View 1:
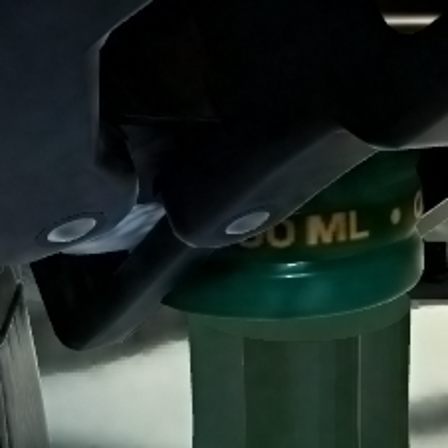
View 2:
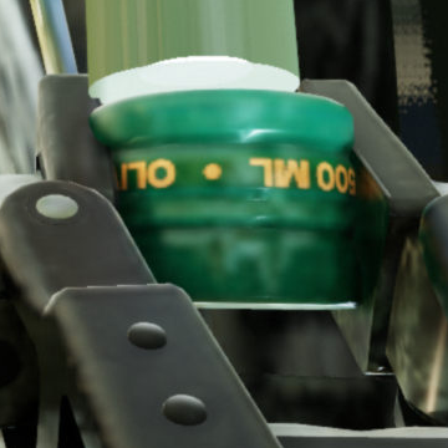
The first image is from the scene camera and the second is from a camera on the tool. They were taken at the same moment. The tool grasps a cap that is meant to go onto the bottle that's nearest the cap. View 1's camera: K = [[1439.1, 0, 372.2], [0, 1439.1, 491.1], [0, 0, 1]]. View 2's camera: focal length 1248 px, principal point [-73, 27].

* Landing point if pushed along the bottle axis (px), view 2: [215, 87]
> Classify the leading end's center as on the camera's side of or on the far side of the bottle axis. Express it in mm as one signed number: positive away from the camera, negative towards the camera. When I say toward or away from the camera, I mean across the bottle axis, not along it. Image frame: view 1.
-2
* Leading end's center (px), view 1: [282, 283]
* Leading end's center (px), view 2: [217, 110]
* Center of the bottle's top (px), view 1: [299, 301]
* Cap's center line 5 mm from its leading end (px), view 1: [280, 239]
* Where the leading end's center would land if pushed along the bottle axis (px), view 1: [283, 307]
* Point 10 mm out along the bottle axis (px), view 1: [298, 215]
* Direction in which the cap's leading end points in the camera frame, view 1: [0.02, 0.92, 0.39]
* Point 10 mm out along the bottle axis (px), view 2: [197, 169]
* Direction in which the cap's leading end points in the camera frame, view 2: [0.02, -0.97, 0.23]
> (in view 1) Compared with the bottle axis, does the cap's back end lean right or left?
Left
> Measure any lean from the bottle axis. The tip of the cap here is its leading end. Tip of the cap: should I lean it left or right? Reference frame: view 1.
Left.
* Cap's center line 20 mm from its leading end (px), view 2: [222, 278]
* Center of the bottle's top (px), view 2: [192, 89]
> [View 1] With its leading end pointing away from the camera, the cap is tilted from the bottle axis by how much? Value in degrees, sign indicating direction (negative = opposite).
-4
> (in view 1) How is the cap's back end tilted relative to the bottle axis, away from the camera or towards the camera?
Away
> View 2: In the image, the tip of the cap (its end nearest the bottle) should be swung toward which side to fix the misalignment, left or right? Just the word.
left
